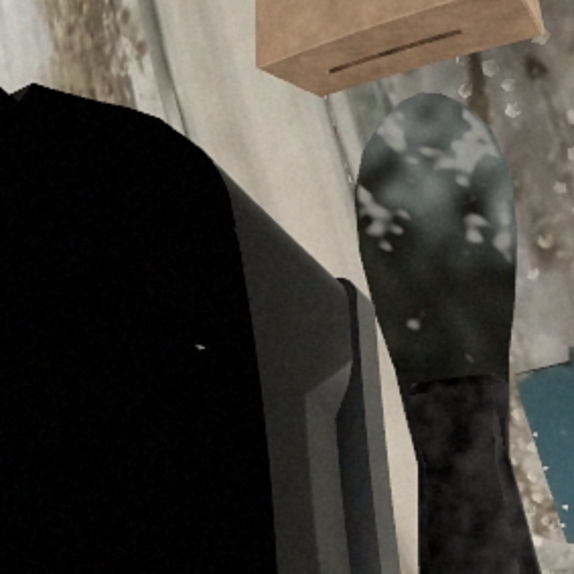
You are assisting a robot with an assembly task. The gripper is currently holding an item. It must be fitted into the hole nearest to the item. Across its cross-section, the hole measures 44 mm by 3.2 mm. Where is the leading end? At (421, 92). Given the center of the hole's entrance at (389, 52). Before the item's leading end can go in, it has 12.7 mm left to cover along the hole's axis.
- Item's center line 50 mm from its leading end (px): (438, 259)
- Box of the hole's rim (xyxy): [322, 28, 463, 74]
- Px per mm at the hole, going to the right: 3.5
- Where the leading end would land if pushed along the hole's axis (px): (417, 52)

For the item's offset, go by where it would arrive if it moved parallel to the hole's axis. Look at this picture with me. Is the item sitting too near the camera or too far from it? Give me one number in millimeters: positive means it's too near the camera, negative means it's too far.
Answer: -2.9 mm

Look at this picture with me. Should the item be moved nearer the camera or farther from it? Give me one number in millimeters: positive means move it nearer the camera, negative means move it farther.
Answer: +2.9 mm

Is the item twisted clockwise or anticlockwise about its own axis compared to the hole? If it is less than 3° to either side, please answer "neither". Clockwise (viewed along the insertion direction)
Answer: Clockwise

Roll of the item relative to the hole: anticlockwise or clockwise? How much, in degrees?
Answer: Clockwise, 14°

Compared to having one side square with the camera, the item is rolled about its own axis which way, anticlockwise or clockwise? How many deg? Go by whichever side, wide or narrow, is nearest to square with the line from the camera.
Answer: Anticlockwise, 8°

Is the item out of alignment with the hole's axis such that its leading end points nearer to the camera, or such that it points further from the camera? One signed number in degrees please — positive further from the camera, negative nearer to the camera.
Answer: +13

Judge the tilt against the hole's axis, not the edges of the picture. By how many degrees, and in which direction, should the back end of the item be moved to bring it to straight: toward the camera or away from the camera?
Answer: 13°, away from the camera

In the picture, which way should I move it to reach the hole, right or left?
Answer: left

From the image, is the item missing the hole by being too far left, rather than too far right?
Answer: No
